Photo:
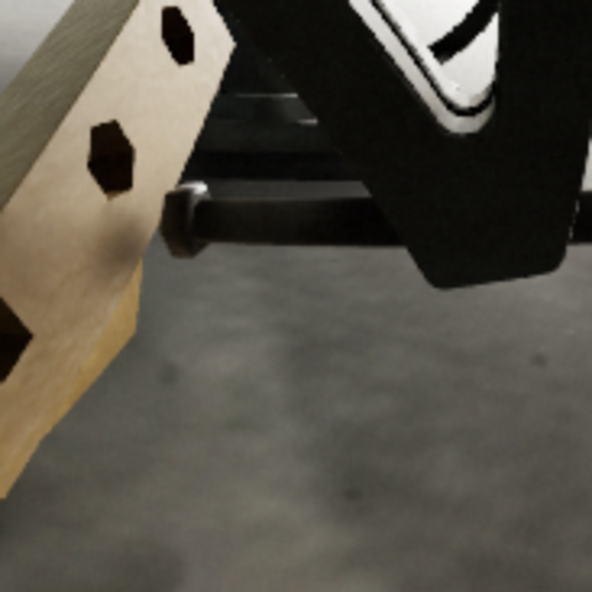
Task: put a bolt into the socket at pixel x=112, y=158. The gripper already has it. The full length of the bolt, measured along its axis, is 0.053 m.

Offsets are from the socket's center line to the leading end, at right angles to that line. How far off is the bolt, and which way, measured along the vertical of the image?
8.6 mm toward the bottom
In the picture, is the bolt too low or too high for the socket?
It's too low in the picture.
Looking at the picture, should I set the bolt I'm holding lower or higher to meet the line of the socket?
higher
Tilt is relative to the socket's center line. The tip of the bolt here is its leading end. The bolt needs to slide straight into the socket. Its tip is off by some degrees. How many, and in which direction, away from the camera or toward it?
2 degrees, toward the camera.
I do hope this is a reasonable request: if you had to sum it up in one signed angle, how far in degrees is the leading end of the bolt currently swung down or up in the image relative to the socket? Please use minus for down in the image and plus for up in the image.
+7°
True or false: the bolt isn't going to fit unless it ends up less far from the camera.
True
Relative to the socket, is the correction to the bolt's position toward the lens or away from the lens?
Toward the lens
